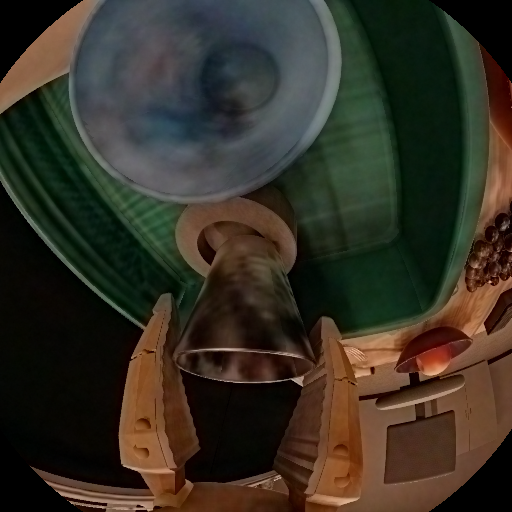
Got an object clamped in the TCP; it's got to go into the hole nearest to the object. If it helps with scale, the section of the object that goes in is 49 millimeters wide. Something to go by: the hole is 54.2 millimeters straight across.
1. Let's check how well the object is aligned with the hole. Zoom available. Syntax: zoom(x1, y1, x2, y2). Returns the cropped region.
zoom(100, 180, 350, 430)
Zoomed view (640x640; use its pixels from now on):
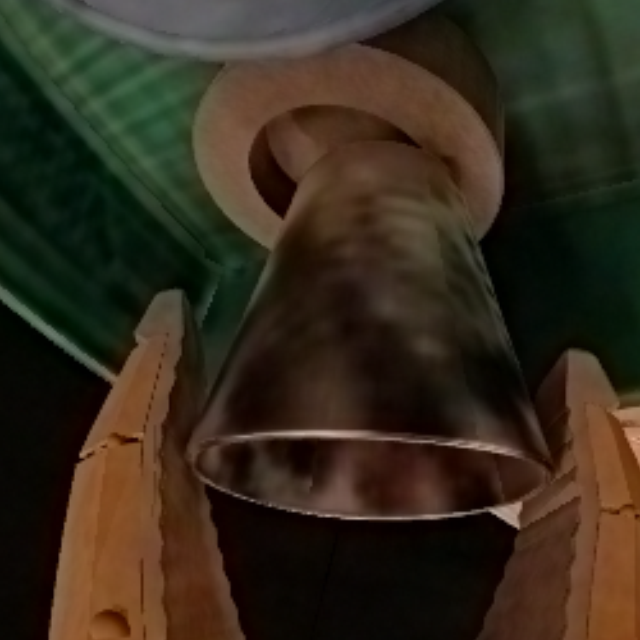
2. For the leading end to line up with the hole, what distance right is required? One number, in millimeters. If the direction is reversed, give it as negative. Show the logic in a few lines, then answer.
Leading end at (380, 199), hole at (340, 183)
Gap along the axis ≈ 4.3 mm
Pushed straight in, it lands at (383, 188)
Its miss has a component of 42.3 px right
Scale that way ≈ 3.61 px/mm
Offset = 42.3 / 3.61 = 11.7 mm
Final answer: -11.7
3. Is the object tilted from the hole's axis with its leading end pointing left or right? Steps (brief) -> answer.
Leading end at (380, 199)
50 mm back along its center line: (372, 369)
If it were straight, that would be at (342, 365)
The difference has a component of 30.0 px right
At about 4.66 px/mm, that's 30.0 / 4.66 = 6.4 mm
Its tail end leans asin(6.4 / 50) = 7° that way, so its leading end points left
Final answer: left
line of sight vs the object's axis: 47°
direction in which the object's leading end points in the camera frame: [0.01, -0.72, 0.69]
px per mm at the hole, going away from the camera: 2.5
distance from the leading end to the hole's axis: 12.0 mm
